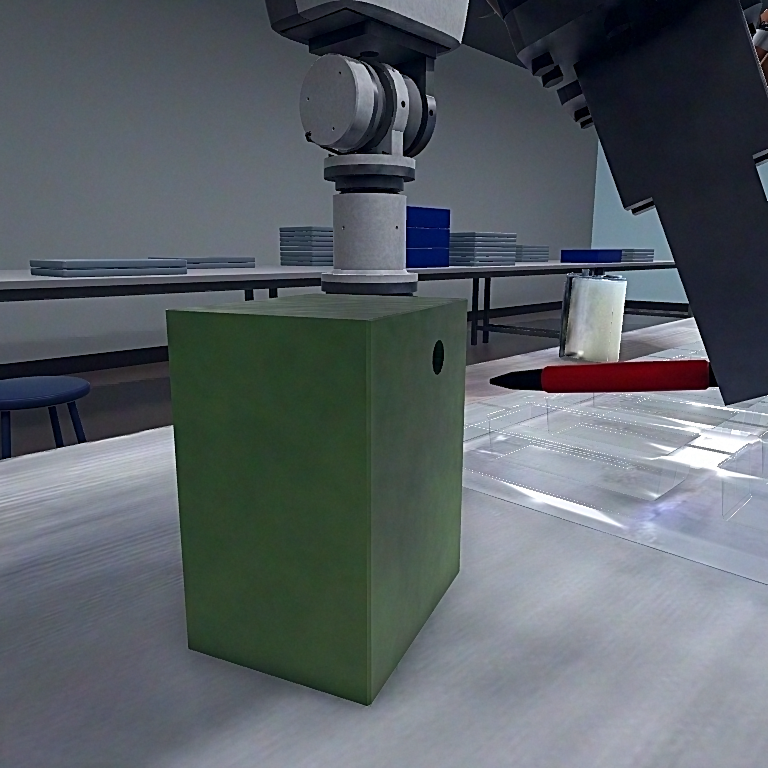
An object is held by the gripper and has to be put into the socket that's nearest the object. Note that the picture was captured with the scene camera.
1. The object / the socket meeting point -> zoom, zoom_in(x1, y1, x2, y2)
zoom_in(390, 200, 650, 460)
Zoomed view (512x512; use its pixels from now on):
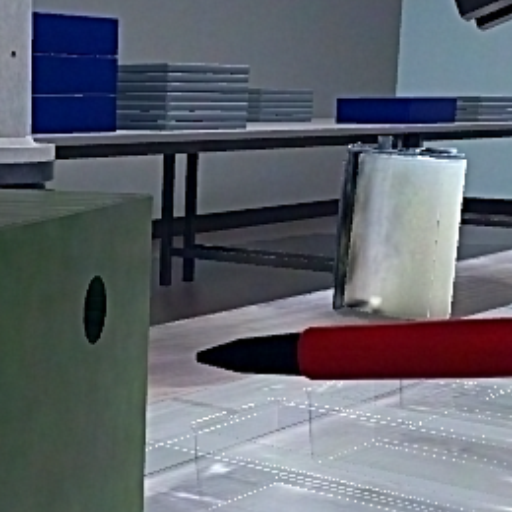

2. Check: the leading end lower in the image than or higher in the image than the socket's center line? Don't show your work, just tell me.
Lower

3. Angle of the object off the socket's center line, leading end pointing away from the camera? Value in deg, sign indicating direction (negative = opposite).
3

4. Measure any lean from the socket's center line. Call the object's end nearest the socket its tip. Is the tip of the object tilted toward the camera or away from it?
away

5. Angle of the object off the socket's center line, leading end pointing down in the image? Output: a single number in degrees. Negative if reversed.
6

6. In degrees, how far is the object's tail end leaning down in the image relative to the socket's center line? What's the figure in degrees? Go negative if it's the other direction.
-6
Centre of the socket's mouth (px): (95, 309)
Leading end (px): (197, 357)
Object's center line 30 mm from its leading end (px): (476, 348)
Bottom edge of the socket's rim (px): (92, 344)
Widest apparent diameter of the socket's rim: 69 px
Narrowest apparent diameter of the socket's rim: 22 px
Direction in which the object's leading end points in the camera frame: [-0.89, 0.03, 0.45]
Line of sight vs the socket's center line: 71 deg
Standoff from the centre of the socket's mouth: 1.3 cm
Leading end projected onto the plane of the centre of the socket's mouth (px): (89, 348)
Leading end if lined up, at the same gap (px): (202, 317)
